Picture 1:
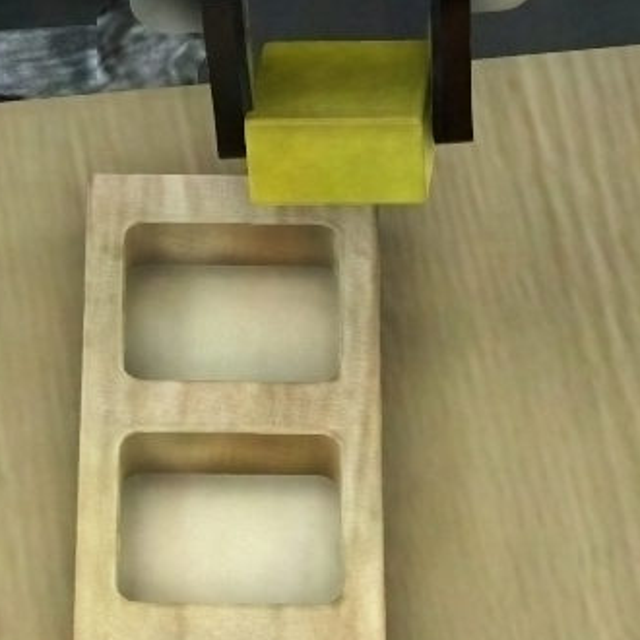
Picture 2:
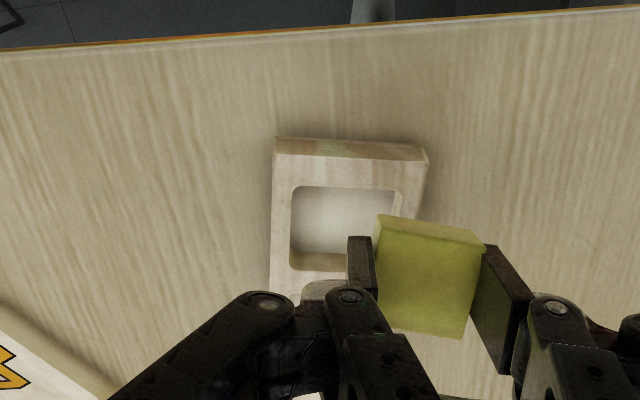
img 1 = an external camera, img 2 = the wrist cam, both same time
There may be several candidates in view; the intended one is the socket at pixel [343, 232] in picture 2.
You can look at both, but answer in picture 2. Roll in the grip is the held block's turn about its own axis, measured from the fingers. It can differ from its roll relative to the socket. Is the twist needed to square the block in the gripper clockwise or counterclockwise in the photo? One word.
counterclockwise

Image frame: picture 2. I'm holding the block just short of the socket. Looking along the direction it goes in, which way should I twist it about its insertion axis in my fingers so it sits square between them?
Counterclockwise

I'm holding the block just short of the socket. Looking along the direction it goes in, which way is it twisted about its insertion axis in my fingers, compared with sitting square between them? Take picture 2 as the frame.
Clockwise

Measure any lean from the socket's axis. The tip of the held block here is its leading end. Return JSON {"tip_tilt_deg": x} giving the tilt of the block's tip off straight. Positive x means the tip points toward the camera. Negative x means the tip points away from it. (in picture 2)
{"tip_tilt_deg": -19}

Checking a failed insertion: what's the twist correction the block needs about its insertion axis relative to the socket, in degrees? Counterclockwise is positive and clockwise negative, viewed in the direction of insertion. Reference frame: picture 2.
6°

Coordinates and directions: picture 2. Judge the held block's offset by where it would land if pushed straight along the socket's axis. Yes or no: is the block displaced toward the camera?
Yes

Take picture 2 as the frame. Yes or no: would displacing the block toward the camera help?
No

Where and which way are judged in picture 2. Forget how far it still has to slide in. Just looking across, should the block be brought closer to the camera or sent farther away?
farther away

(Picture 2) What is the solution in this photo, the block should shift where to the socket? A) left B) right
A
